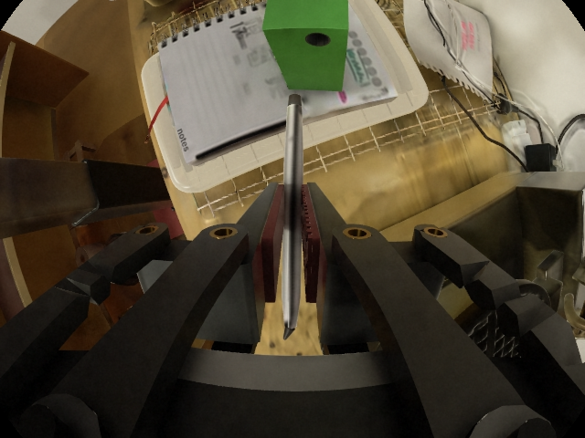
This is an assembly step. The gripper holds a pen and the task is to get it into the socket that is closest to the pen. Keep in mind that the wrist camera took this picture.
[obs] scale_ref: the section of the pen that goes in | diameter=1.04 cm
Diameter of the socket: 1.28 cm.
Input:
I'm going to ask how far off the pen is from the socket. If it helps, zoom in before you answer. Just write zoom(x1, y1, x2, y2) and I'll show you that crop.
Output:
zoom(240, 0, 400, 160)
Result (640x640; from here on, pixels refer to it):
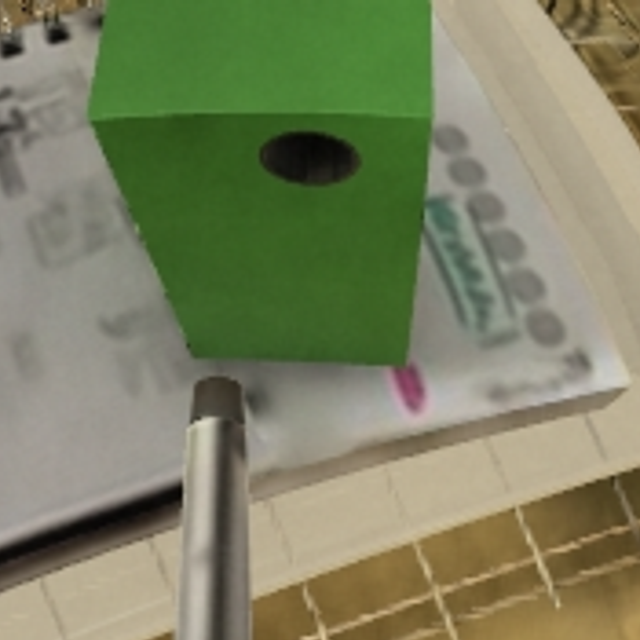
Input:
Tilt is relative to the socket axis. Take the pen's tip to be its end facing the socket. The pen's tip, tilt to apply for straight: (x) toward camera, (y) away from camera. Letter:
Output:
x
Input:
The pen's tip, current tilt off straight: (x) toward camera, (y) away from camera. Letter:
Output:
y
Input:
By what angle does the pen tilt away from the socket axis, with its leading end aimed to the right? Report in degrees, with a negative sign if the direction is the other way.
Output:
-3
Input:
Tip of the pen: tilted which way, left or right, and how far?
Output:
3° to the left
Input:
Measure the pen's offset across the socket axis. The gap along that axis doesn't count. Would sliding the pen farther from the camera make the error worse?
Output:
Yes
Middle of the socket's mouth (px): [309, 159]
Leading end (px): [218, 384]
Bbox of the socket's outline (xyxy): [264, 134, 354, 182]
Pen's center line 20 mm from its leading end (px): [216, 511]
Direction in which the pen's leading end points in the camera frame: [0.02, -1.00, -0.06]
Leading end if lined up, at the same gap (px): [297, 363]
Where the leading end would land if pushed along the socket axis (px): [235, 188]
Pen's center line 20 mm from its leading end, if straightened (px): [207, 513]
